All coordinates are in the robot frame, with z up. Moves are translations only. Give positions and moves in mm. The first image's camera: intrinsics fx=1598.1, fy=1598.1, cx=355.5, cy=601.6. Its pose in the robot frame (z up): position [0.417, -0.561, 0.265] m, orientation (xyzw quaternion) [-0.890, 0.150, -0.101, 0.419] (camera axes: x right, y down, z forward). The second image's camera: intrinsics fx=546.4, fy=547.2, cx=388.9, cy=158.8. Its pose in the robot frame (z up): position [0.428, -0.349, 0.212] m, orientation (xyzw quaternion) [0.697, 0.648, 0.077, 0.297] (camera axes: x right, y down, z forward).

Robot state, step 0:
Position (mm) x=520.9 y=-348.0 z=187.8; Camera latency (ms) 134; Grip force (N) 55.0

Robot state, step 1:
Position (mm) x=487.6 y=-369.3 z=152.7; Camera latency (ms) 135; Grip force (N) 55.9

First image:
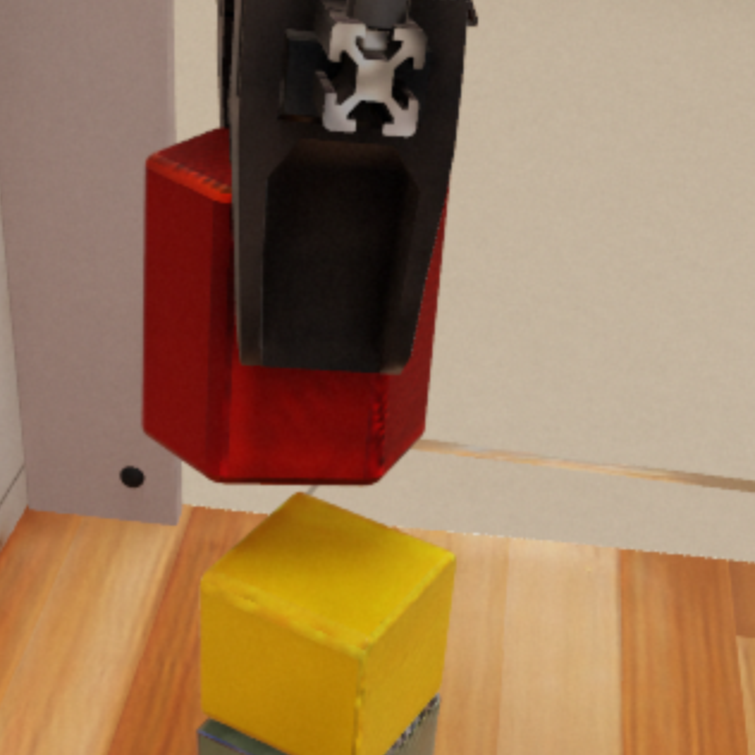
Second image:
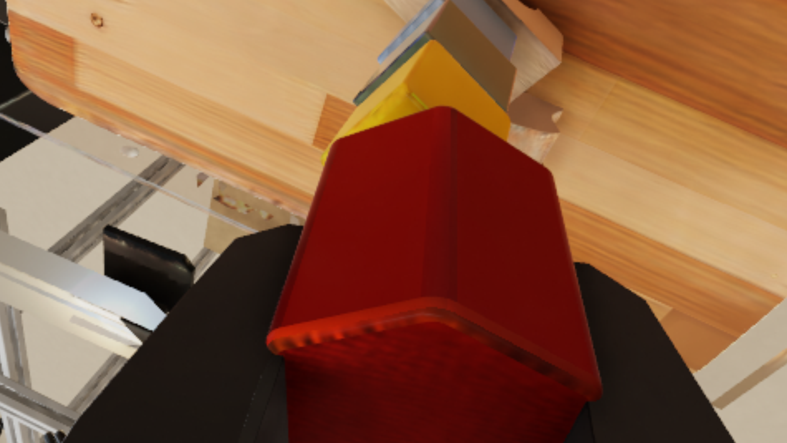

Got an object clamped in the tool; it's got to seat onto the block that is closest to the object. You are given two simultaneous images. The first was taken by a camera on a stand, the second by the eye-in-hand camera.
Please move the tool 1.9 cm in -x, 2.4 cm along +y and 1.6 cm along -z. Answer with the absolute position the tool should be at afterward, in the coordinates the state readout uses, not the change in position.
x=468.6 y=-345.3 z=136.7
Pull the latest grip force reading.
55.9 N
